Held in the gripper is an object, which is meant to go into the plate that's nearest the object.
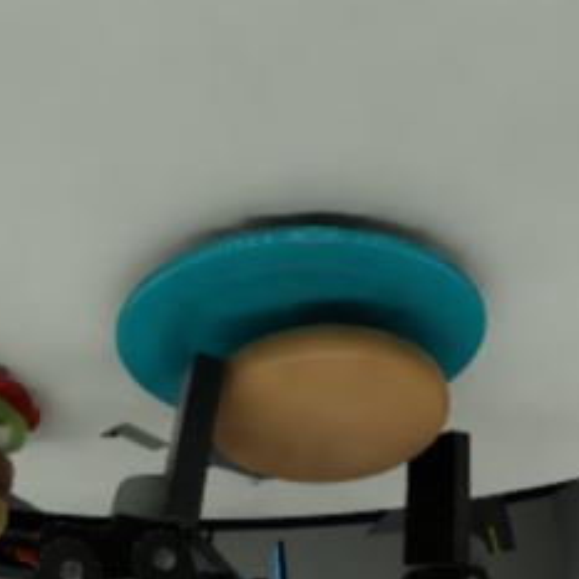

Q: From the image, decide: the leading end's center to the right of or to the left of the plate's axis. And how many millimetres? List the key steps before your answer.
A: Leading end at (326, 402), plate at (301, 362)
Gap along the axis ≈ 9.1 mm
Pushed straight in, it lands at (323, 373)
Its miss has a component of 20.6 px right
Scale that way ≈ 3.61 px/mm
Offset = 20.6 / 3.61 = 5.7 mm
So: Right, 5.7 mm
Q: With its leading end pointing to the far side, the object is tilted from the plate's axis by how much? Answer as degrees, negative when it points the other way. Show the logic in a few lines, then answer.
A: If it were straight, the object would be seen about 66° from end-on
It's seen about 55° from end-on
Its tail end leans 66 - 55 = 11° to the near side, so its leading end points to the far side
So: 11
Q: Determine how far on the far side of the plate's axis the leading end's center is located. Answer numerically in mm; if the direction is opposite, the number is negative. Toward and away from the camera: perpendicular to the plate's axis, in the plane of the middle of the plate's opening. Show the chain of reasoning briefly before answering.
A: Leading end at (326, 402), plate at (301, 362)
Gap along the axis ≈ 9.1 mm
Pushed straight in, it lands at (323, 373)
Its miss has a component of 12.0 px to the far side
Scale that way ≈ 1.69 px/mm
Offset = 12.0 / 1.69 = 7.1 mm
So: 7.1
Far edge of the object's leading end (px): (328, 458)
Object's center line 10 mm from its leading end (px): (328, 433)
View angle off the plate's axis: 61 degrees
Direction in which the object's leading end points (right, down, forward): [-0.10, -0.68, 0.72]
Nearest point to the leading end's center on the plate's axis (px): (303, 393)
